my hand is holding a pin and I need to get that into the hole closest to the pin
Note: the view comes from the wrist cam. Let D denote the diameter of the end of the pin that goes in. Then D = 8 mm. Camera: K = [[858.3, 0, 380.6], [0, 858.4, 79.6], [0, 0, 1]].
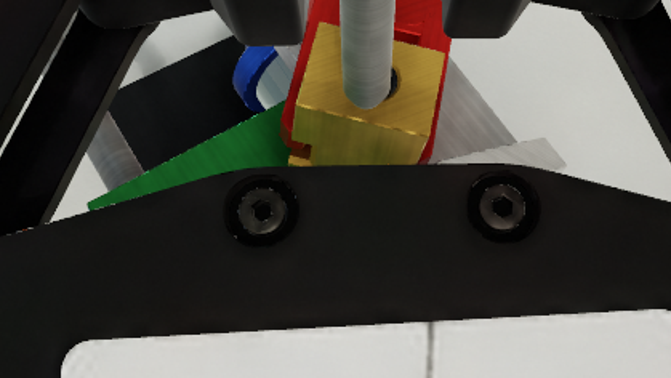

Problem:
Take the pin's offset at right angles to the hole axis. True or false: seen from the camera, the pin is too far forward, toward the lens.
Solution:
True
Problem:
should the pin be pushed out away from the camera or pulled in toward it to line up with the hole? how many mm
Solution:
pushed out away from the camera, 6 mm
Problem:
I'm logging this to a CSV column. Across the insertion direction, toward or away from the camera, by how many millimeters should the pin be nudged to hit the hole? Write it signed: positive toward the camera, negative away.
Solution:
-6
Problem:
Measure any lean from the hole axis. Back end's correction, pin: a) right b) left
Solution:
a
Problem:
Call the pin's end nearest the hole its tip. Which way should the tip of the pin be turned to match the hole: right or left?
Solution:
Left
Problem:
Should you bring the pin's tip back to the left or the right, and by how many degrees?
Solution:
The left, 7°
